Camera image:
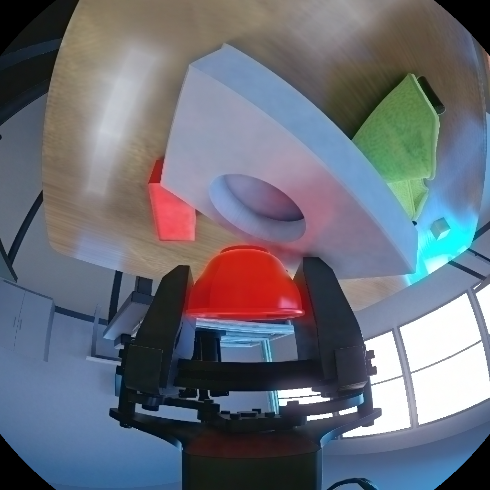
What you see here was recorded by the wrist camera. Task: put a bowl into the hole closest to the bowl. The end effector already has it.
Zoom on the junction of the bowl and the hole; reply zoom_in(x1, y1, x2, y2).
zoom_in(100, 130, 340, 370)
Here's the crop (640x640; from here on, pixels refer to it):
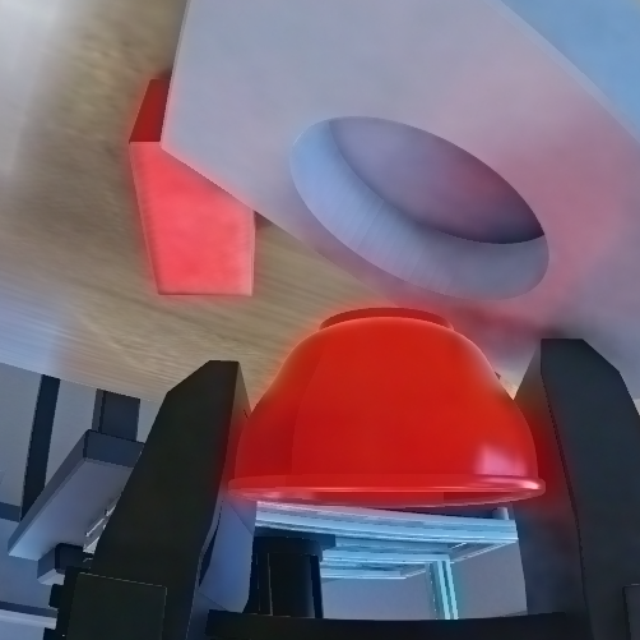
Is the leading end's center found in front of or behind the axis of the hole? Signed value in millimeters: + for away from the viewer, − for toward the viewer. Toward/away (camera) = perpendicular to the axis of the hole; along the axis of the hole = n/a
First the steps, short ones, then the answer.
Leading end at (385, 333), hole at (412, 221)
Gap along the axis ≈ 9.7 mm
Pushed straight in, it lands at (410, 283)
Its miss has a component of 55.9 px away from the viewer
Scale that way ≈ 2.91 px/mm
Offset = 55.9 / 2.91 = 19.2 mm
Final answer: 19.2
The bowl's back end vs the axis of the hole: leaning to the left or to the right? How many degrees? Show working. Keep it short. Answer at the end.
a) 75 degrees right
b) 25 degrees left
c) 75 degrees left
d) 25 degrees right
Leading end at (385, 333)
20 mm back along its center line: (386, 456)
If it were straight, that would be at (329, 443)
The difference has a component of 55.7 px to the right
At about 6.54 px/mm, that's 55.7 / 6.54 = 8.5 mm
Its back end leans asin(8.5 / 20) = 25° that way, so its leading end points to the left
Final answer: d
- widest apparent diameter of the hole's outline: 283 px
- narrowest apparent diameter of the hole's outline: 144 px
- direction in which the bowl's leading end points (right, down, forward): [0.00, -0.92, 0.38]
